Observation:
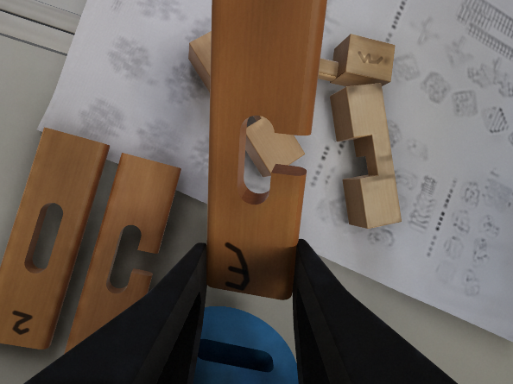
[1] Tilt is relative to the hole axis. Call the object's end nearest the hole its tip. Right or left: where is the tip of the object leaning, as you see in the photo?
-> right

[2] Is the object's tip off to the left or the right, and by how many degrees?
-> The right, 15.0°

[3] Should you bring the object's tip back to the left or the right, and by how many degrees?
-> The left, 15.0°

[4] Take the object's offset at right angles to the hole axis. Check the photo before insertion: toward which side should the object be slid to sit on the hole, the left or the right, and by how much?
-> The right, 5 mm

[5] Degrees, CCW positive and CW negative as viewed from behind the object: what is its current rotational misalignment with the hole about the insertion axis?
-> -15.3°

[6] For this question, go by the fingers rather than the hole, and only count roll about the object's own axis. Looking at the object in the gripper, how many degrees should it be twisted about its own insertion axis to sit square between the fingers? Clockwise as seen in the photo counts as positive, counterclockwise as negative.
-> -10.1°

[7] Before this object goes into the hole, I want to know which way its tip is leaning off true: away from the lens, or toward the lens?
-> Away from the lens

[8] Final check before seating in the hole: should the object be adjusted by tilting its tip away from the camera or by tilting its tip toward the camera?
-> It should be adjusted by tilting its tip 4.6° toward the camera.

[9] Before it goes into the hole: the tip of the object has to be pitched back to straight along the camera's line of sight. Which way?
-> Toward the lens

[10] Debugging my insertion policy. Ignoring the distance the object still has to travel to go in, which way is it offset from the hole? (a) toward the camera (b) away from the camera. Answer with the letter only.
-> a
